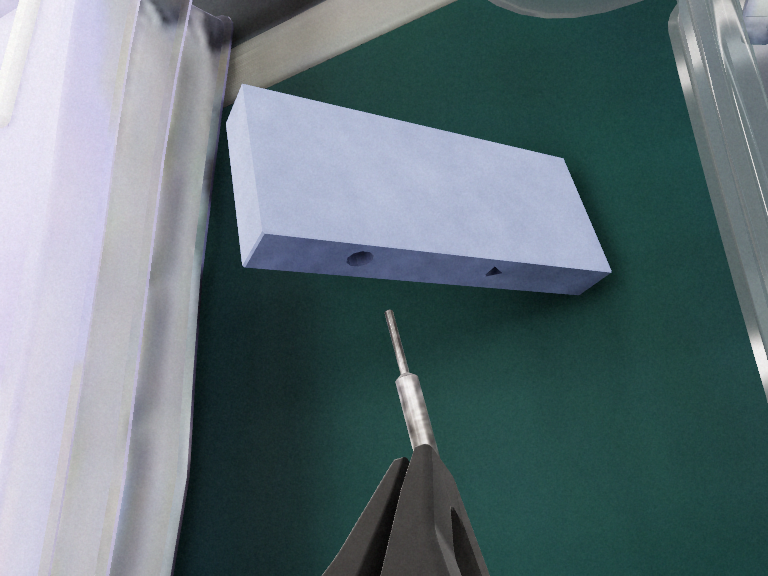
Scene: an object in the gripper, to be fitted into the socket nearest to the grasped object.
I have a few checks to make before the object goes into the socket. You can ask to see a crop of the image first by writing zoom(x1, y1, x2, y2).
zoom(240, 230, 460, 450)
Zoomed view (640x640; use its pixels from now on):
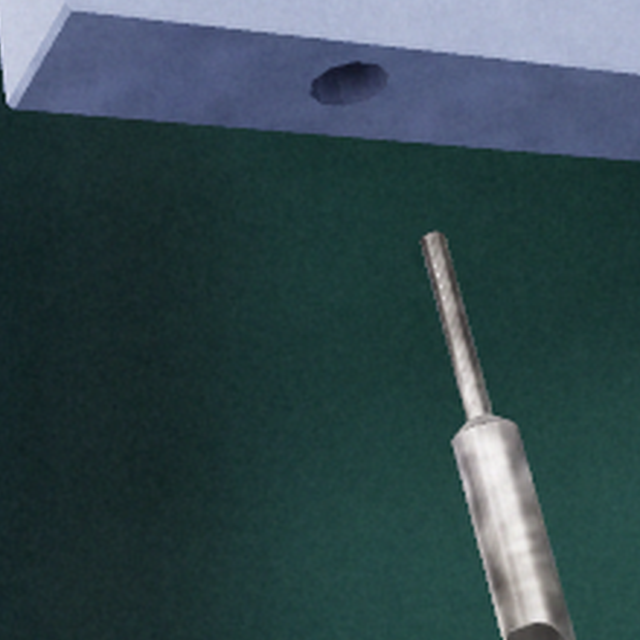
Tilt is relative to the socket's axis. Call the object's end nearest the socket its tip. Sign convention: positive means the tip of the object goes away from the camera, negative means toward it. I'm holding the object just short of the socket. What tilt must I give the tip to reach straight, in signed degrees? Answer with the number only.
5
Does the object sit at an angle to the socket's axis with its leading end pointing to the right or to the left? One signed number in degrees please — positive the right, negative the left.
-2
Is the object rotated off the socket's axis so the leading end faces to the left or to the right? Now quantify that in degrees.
left, 2°
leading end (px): [431, 234]
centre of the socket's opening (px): [349, 84]
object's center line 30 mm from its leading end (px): [516, 554]
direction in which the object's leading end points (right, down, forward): [-0.24, -0.90, 0.37]
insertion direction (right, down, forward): [-0.20, -0.87, 0.46]
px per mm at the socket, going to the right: 10.6
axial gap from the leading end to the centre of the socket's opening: 15.9 mm
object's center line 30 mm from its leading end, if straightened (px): [504, 549]
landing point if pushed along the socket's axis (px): [397, 86]
